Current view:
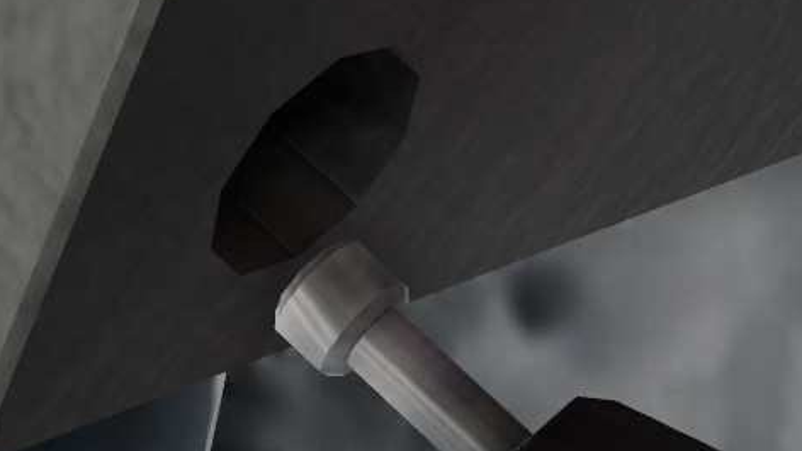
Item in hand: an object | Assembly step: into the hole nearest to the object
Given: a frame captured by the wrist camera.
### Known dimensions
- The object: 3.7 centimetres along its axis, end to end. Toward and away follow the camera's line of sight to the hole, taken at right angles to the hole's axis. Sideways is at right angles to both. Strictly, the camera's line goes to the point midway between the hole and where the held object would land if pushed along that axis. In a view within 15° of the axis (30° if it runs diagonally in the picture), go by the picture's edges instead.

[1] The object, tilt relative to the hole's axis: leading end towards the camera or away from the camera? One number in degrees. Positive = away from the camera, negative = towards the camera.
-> -8
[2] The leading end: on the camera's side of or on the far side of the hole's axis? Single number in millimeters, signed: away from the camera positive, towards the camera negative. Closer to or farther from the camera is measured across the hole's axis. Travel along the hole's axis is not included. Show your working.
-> Leading end at [310, 279], hole at [317, 162]
Gap along the axis ≈ 2.9 mm
Pushed straight in, it lands at [254, 227]
Its miss has a component of 2.9 px towards the camera
Scale that way ≈ 12.58 px/mm
Offset = 2.9 / 12.58 = 0.2 mm
Answer: -0.2
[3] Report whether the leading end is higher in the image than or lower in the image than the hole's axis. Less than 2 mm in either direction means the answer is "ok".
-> lower
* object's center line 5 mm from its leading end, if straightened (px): [411, 372]
